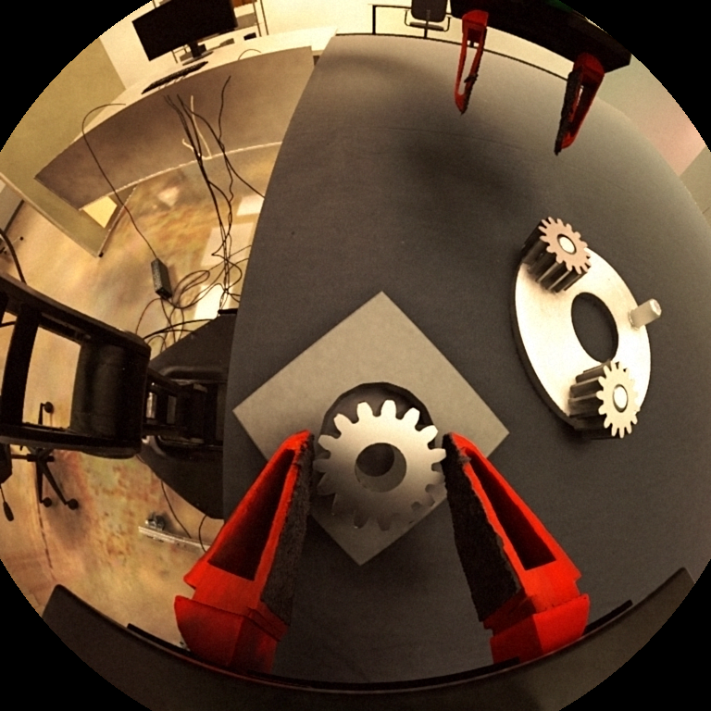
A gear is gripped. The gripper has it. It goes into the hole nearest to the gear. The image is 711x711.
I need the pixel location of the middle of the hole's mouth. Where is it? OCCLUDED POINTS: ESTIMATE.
(378, 439)

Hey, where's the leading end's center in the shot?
(375, 457)

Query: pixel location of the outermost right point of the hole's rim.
(435, 437)

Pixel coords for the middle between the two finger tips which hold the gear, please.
(377, 450)

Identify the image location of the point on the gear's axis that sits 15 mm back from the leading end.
(378, 463)

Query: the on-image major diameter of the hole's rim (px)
116

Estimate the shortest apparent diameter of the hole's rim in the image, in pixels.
113

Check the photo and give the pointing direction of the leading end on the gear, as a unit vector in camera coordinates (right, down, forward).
[0.00, 0.24, 0.97]

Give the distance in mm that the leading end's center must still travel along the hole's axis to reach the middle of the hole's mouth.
Unclear when looking along the axis: about 0 to 4 mm. A look from the side would settle it.

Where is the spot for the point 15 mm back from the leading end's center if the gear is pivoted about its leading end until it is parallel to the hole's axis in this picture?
(377, 461)

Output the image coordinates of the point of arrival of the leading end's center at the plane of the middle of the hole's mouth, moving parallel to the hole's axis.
(374, 457)

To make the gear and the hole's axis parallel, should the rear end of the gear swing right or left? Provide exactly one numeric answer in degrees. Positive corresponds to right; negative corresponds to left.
-1

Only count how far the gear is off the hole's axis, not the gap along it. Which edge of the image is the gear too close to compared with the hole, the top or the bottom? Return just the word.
bottom
